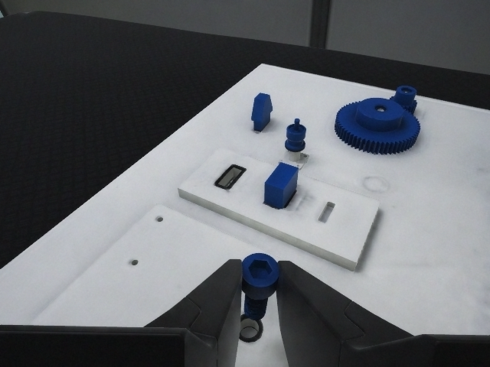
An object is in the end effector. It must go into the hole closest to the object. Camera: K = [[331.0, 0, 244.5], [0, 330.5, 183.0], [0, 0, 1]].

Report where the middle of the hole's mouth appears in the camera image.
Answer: (248, 327)
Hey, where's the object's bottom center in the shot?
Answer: (254, 310)
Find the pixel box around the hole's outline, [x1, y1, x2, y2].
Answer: [238, 317, 258, 337]
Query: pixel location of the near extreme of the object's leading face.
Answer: (255, 321)
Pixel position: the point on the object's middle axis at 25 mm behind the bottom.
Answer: (259, 274)
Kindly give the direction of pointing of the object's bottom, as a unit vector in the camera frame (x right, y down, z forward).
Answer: [-0.04, 0.73, 0.68]
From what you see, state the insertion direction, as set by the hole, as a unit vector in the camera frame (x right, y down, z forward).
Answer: [0.03, 0.73, 0.68]
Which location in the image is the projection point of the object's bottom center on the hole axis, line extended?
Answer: (247, 298)
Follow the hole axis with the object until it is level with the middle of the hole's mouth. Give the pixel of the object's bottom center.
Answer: (255, 338)
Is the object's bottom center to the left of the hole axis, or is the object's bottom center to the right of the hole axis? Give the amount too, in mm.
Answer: right, 2.7 mm
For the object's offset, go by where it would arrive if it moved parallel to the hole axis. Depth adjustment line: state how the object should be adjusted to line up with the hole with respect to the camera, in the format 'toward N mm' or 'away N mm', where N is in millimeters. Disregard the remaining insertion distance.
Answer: away 4.9 mm
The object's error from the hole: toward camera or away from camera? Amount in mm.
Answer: Toward camera, 4.9 mm.
